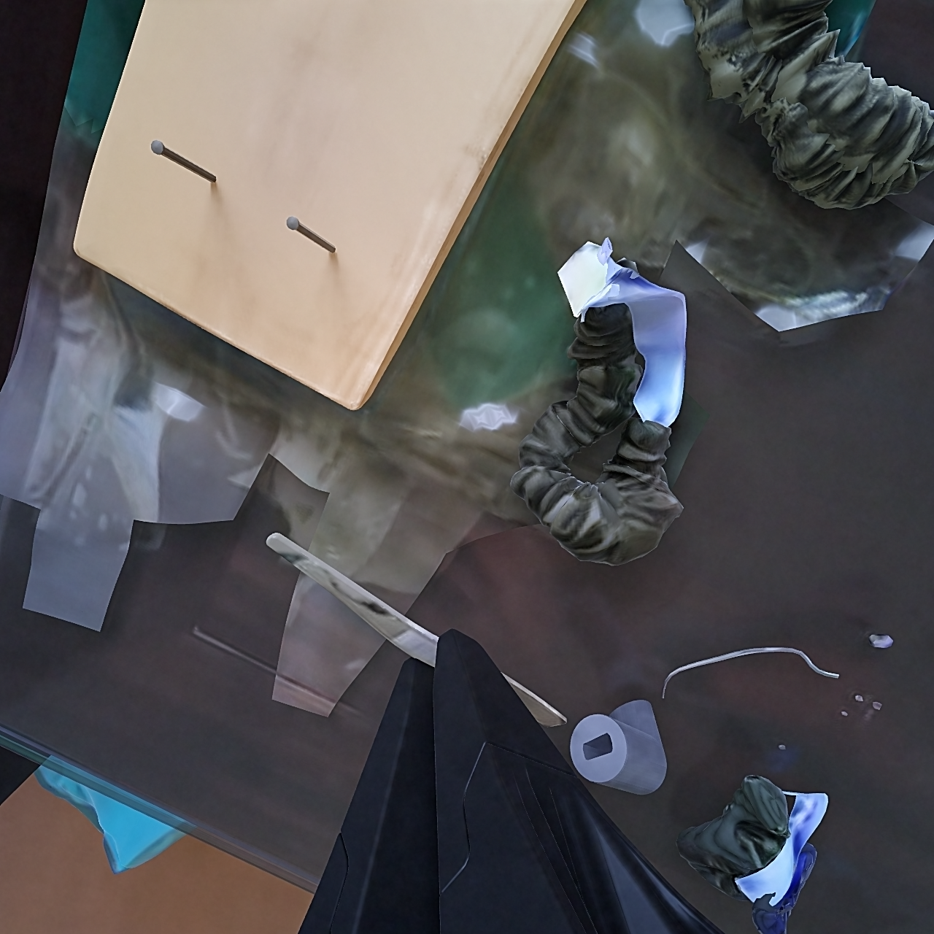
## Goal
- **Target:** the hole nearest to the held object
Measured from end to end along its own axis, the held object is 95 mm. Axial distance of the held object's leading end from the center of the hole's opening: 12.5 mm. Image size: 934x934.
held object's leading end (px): (559,723)
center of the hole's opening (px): (597,747)
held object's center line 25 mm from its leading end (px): (503,688)
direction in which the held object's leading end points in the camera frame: [0.62, 0.58, 0.53]
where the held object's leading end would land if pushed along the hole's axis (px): (582,732)
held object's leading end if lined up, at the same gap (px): (575,739)

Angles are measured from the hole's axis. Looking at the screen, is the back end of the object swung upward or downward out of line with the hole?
upward

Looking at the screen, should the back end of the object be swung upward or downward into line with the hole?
downward

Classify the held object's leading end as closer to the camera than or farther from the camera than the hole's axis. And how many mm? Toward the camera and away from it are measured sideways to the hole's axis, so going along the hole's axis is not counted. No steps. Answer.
5.4 mm farther

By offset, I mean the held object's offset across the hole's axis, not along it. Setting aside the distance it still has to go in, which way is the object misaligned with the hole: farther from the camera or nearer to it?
Farther

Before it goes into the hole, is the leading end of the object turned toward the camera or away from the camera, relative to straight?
toward
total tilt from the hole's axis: 8°
